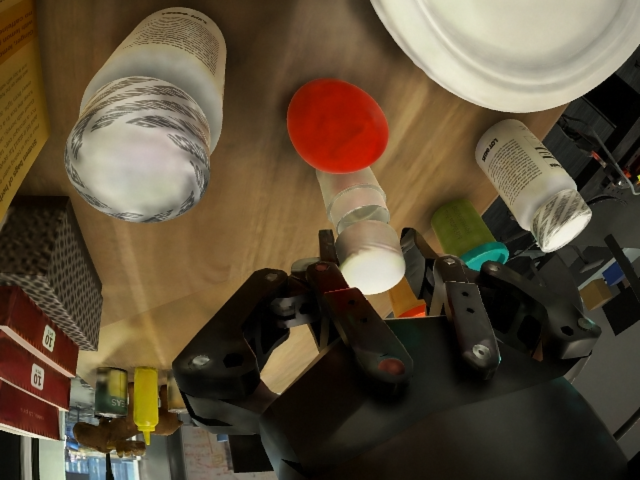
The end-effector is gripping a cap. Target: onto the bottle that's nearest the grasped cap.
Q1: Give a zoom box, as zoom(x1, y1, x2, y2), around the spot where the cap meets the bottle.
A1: zoom(320, 170, 440, 290)
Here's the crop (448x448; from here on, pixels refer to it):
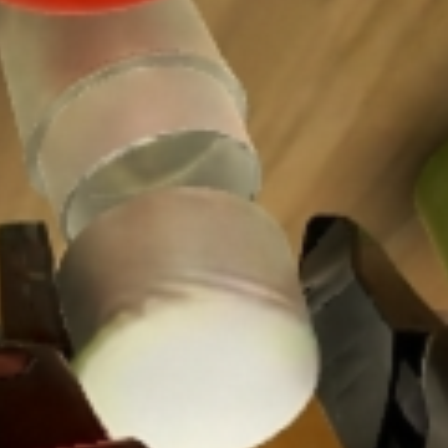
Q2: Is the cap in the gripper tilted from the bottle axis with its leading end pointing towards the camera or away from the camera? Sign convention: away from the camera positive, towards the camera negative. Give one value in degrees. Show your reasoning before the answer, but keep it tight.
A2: If it were straight, the cap would be seen about 57° from end-on
It's seen about 45° from end-on
Its rear end leans 57 - 45 = 12° towards the camera, so its leading end points away from the camera
Final answer: 12
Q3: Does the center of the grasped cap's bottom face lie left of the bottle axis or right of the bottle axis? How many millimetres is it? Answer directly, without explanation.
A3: 2.0 mm left
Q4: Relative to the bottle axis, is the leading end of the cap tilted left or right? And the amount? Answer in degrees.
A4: 5 deg right
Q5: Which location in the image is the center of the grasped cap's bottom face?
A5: (173, 280)
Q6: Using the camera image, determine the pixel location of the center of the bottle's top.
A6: (162, 204)
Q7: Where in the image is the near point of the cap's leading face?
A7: (144, 192)
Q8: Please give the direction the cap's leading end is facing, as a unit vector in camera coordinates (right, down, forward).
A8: [-0.06, -0.68, 0.73]
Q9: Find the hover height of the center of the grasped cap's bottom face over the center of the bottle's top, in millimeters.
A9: 10.5
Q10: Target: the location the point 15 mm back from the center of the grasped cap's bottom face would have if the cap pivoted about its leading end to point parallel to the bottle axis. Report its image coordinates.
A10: (205, 372)
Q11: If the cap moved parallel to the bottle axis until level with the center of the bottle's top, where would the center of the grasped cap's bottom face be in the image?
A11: (153, 220)
